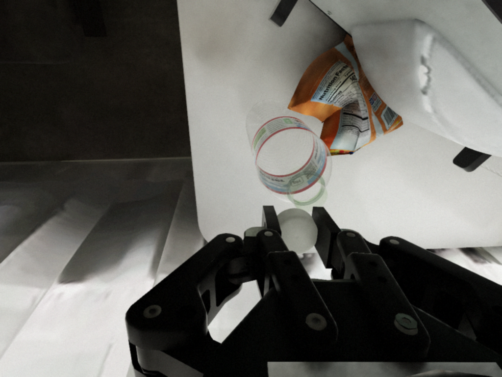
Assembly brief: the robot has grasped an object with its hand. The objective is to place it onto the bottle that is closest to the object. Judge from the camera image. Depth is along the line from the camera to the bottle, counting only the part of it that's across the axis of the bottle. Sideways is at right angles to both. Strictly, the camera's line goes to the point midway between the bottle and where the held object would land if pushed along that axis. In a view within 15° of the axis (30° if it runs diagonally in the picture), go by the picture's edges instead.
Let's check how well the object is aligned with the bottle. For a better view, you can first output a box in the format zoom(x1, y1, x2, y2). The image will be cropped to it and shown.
zoom(230, 150, 360, 280)
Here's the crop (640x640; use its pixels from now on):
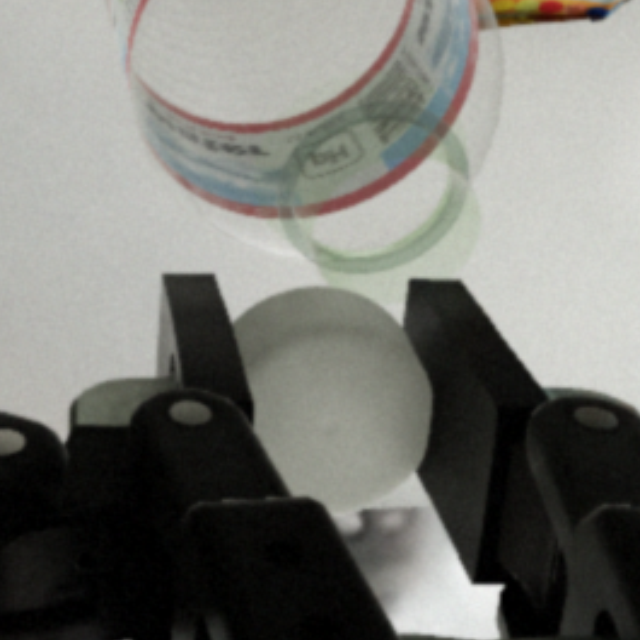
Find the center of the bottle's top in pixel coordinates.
[374, 193]
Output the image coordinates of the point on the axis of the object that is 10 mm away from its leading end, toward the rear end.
[325, 422]
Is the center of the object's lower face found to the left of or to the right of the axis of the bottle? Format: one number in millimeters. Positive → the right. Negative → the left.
-18.4
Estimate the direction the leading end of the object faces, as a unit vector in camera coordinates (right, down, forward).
[-0.03, -0.33, 0.94]
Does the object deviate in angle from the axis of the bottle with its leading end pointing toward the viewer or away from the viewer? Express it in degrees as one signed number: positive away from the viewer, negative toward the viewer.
11
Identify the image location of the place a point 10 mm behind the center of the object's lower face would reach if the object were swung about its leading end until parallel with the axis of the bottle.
[329, 435]
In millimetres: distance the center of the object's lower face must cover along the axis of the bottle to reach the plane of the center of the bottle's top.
28.2 mm
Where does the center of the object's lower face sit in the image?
[311, 383]
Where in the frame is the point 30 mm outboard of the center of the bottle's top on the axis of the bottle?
[438, 314]
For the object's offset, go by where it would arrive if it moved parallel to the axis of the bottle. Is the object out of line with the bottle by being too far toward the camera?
No
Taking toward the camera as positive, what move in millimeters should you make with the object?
4.2 mm
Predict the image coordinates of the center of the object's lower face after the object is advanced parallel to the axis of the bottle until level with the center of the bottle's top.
[268, 264]
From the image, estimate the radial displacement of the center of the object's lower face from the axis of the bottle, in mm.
18.8
